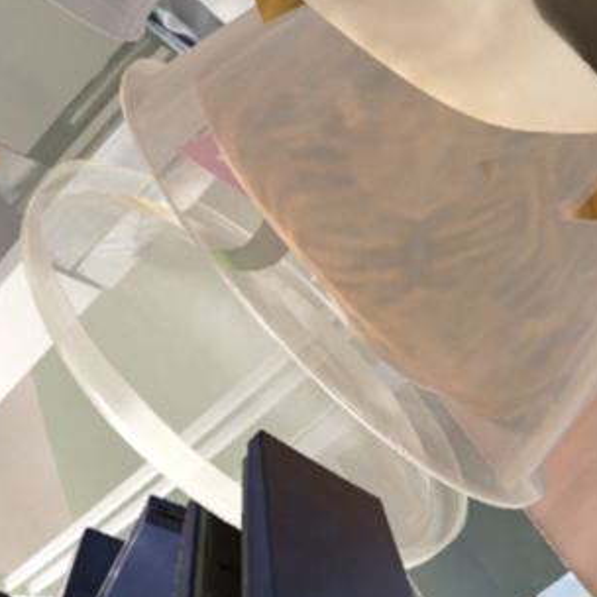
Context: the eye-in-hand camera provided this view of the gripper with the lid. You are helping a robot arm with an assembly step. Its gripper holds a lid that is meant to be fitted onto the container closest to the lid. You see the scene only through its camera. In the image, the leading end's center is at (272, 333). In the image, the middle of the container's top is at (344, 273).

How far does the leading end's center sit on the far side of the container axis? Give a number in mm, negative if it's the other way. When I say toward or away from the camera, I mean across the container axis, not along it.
+11
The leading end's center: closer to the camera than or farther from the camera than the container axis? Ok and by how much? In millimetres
11 mm farther
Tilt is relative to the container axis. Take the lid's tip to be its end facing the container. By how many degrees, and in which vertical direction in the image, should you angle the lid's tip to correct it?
5° down
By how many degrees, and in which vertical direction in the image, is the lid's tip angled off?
5° up
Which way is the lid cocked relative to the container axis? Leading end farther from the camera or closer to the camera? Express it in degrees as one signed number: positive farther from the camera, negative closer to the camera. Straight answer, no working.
0
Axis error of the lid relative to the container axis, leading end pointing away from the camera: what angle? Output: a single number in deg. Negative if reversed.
0
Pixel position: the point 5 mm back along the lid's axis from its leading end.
(259, 347)
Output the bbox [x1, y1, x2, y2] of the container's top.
[117, 68, 536, 511]
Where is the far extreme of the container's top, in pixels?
(372, 245)
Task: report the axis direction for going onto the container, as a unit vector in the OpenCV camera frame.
[0.71, -0.70, -0.10]
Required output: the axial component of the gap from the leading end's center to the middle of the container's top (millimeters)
26
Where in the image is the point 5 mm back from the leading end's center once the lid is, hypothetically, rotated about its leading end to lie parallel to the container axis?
(257, 346)
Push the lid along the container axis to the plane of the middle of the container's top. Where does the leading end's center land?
(347, 263)
